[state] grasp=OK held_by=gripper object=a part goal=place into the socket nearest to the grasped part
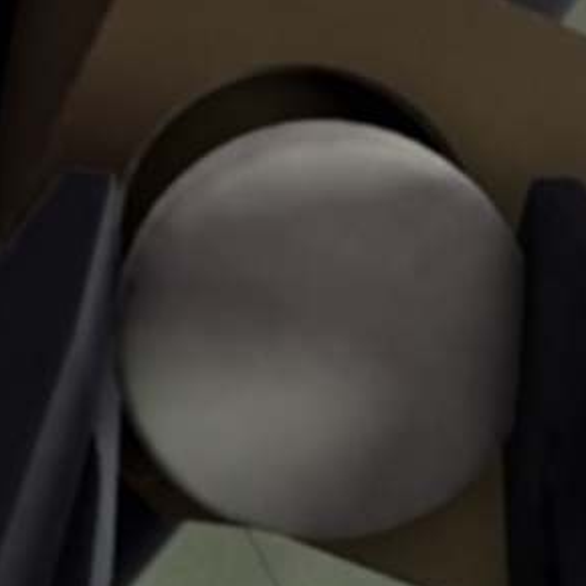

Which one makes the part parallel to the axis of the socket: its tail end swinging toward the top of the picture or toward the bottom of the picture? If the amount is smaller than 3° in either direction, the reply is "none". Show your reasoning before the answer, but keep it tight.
Leading end at [317, 307]
10 mm back along its center line: [327, 347]
If it were straight, that would be at [324, 326]
The difference has a component of 21.7 px toward the bottom of the picture
At about 16.08 px/mm, that's 21.7 / 16.08 = 1.3 mm
Its tail end leans asin(1.3 / 10) = 7° that way, so its leading end points toward the top of the picture
So: up
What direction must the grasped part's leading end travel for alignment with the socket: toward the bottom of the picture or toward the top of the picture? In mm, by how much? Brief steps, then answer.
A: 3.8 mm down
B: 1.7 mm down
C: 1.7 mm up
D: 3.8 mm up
Leading end at [317, 307], socket at [295, 249]
Gap along the axis ≈ 4.5 mm
Pushed straight in, it lands at [314, 300]
Its miss has a component of 51.6 px toward the bottom of the picture
Scale that way ≈ 13.56 px/mm
Offset = 51.6 / 13.56 = 3.8 mm
So: D
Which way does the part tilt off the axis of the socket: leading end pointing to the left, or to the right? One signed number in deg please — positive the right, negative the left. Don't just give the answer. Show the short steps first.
Leading end at [317, 307]
10 mm back along its center line: [327, 347]
If it were straight, that would be at [324, 326]
The difference has a component of 3.2 px to the right
At about 16.53 px/mm, that's 3.2 / 16.53 = 0.2 mm
Its tail end leans asin(0.2 / 10) = 1° that way, so its leading end points to the left
So: -1
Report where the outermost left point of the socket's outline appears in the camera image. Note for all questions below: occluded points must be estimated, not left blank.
[107, 247]
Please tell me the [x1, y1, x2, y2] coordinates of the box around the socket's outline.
[108, 63, 480, 431]
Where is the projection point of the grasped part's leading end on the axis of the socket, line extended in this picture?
[297, 253]
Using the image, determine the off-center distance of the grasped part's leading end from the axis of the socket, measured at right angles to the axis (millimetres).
4.0
